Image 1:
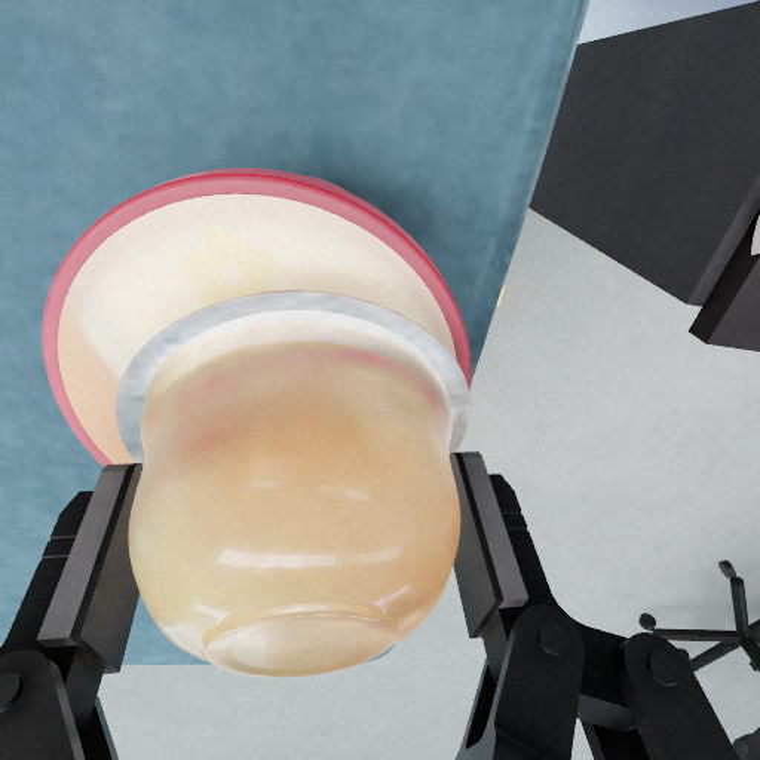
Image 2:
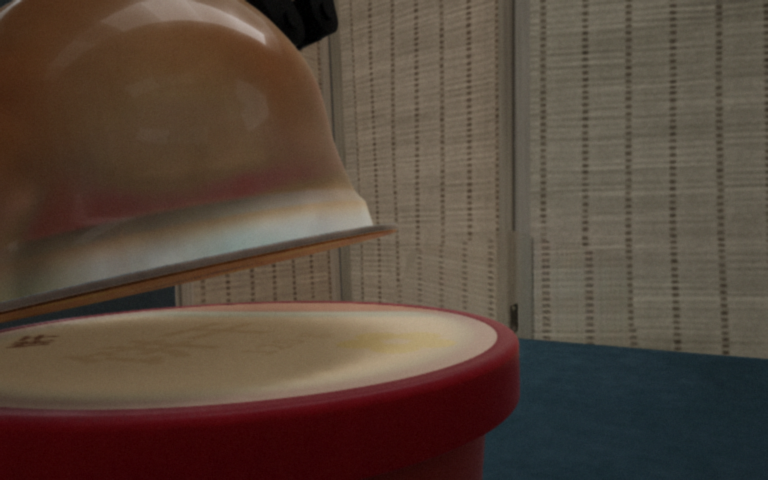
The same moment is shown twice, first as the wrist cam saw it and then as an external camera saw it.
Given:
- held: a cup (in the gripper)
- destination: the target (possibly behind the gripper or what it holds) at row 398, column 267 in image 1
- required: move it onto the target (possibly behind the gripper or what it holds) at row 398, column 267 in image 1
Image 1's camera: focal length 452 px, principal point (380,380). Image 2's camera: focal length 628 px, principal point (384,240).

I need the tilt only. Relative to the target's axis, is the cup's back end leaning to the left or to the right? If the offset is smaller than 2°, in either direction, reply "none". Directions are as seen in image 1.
right
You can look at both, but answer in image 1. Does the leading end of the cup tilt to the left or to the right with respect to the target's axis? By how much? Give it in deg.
6.3° left
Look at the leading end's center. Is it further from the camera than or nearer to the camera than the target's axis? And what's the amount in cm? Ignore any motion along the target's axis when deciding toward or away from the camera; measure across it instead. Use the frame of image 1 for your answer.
0.40 cm further
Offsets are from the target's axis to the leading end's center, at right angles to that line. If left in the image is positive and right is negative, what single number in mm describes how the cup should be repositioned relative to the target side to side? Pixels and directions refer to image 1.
+13.1 mm
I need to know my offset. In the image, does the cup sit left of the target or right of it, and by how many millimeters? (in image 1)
Right of it, 13.1 mm
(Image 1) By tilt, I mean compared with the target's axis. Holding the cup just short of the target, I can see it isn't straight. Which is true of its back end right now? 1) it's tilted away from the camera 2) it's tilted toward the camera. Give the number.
1
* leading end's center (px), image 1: (306,441)
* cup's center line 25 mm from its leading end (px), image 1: (306,522)
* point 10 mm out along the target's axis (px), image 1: (261,418)
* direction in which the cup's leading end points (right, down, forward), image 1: [-0.11, -0.68, 0.73]
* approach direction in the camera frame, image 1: [-0.05, -0.53, 0.85]
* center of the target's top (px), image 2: (231,334)
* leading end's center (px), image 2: (162,285)
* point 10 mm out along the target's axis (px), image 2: (229,287)
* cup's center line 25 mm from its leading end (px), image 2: (135,163)
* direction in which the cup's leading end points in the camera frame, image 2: [0.22, 0.97, -0.01]
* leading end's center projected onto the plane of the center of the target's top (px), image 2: (164,341)
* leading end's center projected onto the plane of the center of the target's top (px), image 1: (309,416)
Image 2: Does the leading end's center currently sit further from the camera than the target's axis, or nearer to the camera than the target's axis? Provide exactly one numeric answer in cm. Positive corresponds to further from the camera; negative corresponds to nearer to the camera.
-0.36
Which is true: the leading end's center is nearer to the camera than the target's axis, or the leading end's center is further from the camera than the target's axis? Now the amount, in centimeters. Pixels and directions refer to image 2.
0.36 cm nearer
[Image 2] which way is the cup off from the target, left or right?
left
